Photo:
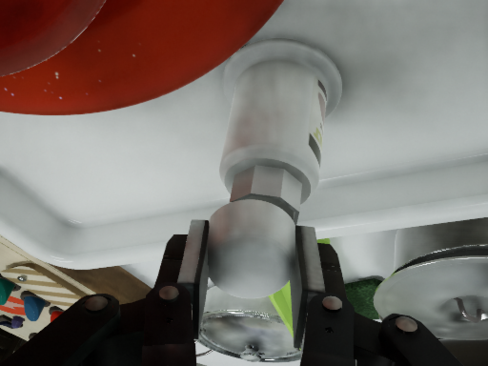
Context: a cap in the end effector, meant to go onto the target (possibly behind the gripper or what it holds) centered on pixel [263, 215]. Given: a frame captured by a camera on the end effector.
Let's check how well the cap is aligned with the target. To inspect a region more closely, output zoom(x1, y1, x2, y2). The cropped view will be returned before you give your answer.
zoom(150, 170, 310, 330)
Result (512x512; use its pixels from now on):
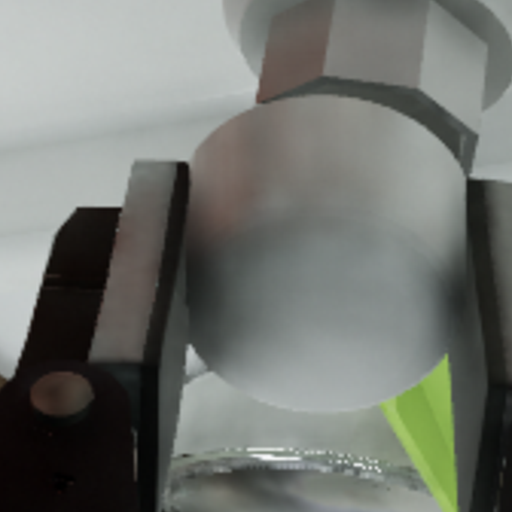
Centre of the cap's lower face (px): (323, 215)
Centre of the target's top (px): (363, 145)
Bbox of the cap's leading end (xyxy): [175, 95, 472, 324]
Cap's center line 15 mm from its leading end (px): (319, 312)
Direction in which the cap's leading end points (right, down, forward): [0.04, -0.56, 0.83]
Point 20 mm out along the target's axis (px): (340, 304)
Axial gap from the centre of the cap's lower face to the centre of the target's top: 9.6 mm
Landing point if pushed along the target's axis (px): (335, 141)
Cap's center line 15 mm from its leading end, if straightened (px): (304, 340)

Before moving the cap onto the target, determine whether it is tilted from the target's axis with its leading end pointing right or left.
Left

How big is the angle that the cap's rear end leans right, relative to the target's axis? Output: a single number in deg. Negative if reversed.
4

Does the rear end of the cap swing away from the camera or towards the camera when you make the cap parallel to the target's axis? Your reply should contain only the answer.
Away

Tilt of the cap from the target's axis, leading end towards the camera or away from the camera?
Away
